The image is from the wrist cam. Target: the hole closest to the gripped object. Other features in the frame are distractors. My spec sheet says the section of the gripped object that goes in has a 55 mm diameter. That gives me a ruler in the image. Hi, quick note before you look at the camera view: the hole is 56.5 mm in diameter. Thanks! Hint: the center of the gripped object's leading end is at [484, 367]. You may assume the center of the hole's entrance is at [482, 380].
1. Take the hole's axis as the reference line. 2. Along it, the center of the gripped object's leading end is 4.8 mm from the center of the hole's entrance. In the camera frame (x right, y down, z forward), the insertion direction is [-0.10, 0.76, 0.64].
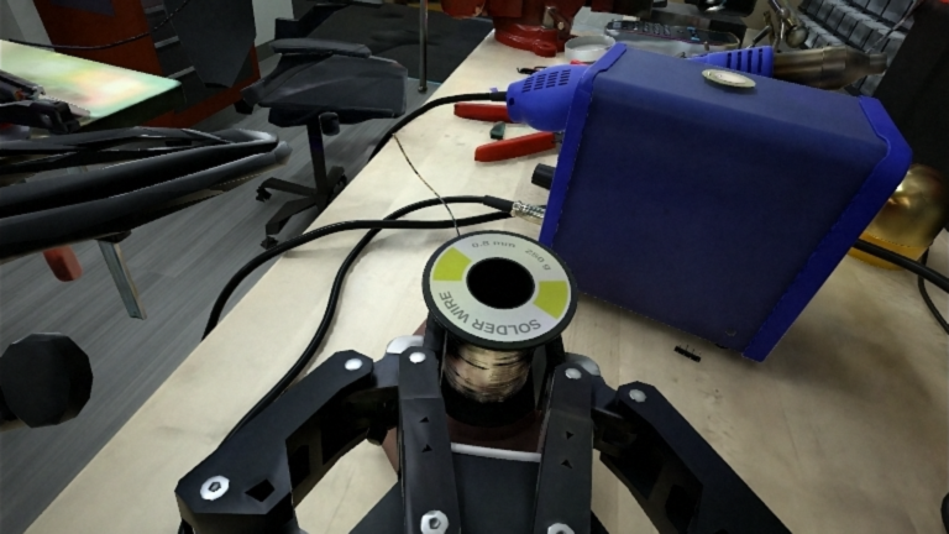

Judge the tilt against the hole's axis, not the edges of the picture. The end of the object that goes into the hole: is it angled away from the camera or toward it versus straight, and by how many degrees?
Away from the camera, 6°
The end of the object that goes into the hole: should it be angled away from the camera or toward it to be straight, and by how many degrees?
Toward the camera, 6°
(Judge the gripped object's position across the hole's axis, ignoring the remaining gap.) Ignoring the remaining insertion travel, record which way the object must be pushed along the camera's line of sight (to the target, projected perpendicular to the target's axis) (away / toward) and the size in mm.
Toward, 3.5 mm
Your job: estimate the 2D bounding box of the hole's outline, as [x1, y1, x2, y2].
[417, 331, 546, 441]
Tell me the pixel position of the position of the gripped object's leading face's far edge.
[494, 317]
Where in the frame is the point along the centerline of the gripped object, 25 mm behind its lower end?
[491, 332]
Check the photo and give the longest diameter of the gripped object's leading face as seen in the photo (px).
128 px
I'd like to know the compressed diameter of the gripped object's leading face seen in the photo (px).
110 px
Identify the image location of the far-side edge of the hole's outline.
[491, 332]
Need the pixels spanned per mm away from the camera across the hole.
1.9
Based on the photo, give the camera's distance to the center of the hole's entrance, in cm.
21.0 cm
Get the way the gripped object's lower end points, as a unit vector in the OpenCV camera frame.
[-0.09, 0.69, 0.72]
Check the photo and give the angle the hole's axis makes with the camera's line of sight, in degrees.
37°
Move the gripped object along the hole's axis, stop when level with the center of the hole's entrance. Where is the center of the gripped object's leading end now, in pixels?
[483, 374]
